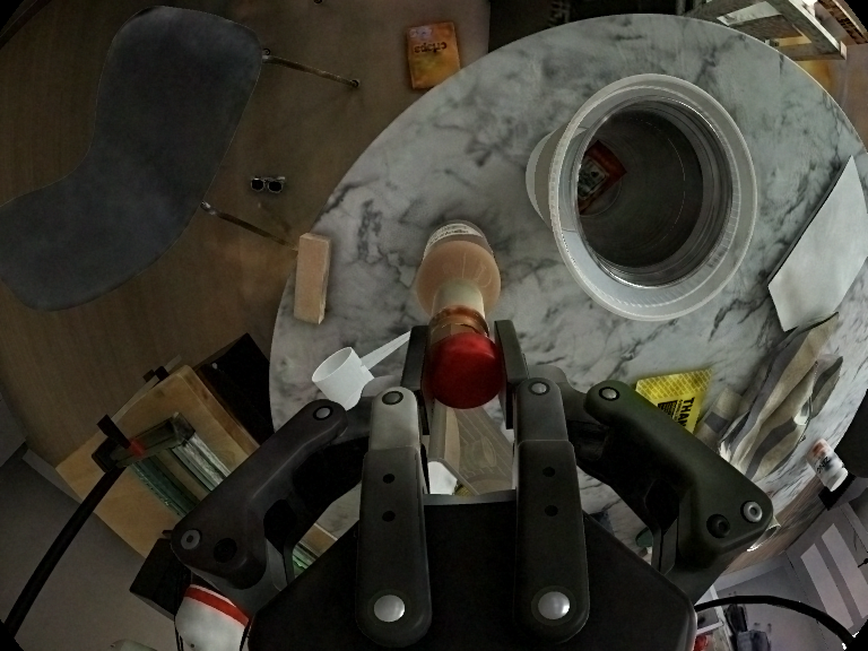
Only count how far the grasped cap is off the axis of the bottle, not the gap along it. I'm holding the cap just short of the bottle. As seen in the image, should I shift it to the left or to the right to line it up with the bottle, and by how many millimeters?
To the left, 4 mm
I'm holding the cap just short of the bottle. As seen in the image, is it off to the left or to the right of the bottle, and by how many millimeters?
To the right, 4 mm
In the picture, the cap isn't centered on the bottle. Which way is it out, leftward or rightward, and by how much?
Rightward, 4 mm
